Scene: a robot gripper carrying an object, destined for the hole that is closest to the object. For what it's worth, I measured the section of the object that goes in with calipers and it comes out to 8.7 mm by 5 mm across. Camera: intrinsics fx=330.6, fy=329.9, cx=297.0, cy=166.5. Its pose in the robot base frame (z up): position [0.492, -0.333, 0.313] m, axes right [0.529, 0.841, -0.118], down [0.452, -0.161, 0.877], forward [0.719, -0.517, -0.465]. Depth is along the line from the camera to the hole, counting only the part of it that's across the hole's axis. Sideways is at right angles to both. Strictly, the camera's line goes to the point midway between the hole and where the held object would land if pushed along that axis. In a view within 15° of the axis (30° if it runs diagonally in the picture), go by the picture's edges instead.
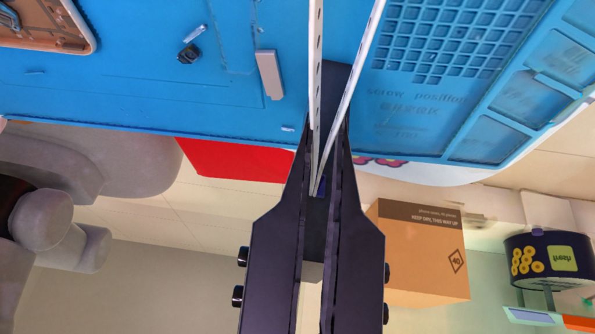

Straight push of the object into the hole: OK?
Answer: No. Tilt the object's back end 6° right, pivoting on its leading end. Roll it 7° counterclockwise, as seen from its back end. Move the object 1 mm right and 4 mm farther from the camera. Then push it straight in.

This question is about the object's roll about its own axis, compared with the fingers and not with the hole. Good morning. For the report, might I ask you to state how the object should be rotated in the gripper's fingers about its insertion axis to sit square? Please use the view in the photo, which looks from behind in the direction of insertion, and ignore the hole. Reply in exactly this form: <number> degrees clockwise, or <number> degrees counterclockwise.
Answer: 8 degrees counterclockwise

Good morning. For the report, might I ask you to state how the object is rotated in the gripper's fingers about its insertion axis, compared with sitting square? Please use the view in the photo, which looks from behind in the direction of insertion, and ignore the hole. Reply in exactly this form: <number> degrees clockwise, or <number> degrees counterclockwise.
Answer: 8 degrees clockwise

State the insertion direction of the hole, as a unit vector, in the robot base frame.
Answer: [0.76, -0.65, 0.00]

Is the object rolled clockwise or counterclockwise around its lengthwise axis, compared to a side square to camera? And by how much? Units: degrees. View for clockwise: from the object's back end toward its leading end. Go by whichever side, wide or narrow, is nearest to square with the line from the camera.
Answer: clockwise, 3°
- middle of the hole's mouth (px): (317, 184)
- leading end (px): (314, 188)
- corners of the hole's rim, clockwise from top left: (312, 174), (324, 176), (323, 195), (310, 193)
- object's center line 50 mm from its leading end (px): (327, 113)
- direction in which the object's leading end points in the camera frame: [-0.04, 0.49, 0.87]
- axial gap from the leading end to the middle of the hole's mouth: 3 mm
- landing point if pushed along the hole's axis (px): (312, 191)
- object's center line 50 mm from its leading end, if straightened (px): (346, 120)
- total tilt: 6°
